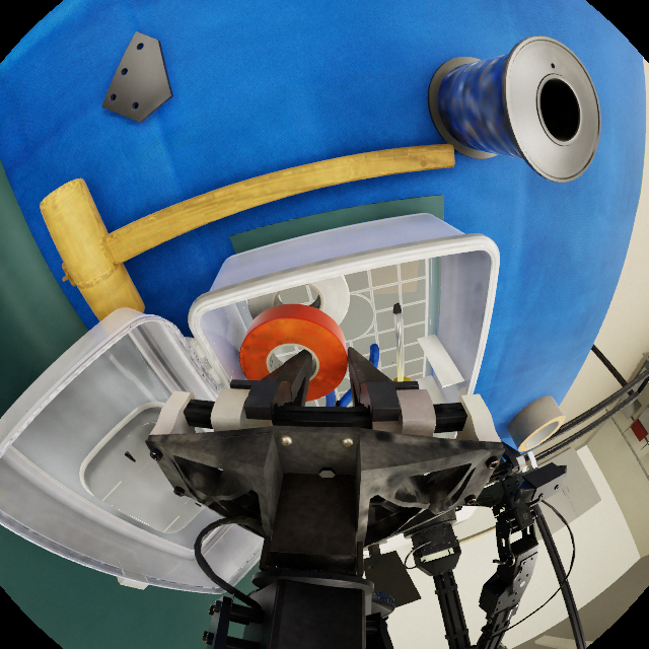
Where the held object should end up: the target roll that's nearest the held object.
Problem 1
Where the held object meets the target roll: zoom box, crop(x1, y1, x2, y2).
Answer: crop(180, 200, 440, 460)
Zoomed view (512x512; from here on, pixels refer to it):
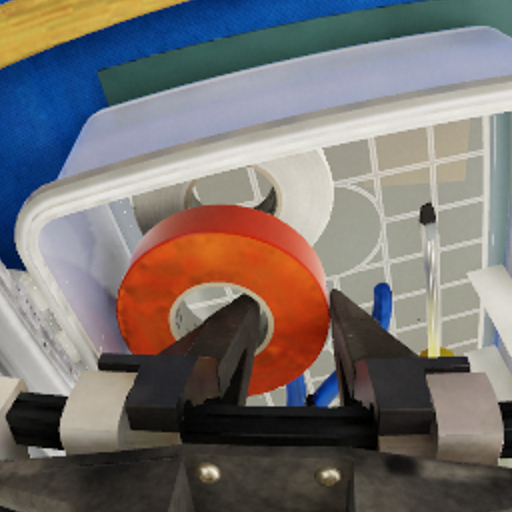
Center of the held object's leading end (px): (225, 292)
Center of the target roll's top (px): (233, 204)
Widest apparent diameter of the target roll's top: 202 px
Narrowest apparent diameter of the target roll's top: 168 px
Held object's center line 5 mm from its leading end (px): (224, 300)
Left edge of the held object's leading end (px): (128, 291)
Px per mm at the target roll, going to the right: 2.8
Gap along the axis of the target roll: 1.8 cm
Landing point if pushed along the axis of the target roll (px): (224, 262)
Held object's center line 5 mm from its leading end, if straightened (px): (226, 301)
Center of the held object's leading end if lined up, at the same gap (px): (235, 232)
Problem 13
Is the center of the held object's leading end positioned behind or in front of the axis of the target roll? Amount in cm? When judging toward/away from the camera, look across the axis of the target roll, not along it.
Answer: Behind, 2.7 cm
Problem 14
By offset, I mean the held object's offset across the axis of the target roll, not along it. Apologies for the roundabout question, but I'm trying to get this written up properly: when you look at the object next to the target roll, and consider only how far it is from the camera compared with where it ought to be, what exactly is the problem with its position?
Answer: It's too far from the camera
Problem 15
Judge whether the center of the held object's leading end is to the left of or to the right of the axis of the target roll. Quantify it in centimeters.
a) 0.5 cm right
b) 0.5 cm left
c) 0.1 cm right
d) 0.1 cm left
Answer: b
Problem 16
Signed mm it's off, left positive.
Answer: 5 mm
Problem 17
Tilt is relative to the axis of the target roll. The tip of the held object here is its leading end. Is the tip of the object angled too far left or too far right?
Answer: Too far right
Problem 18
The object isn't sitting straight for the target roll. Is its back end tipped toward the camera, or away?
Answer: Toward
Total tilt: 8.2 degrees
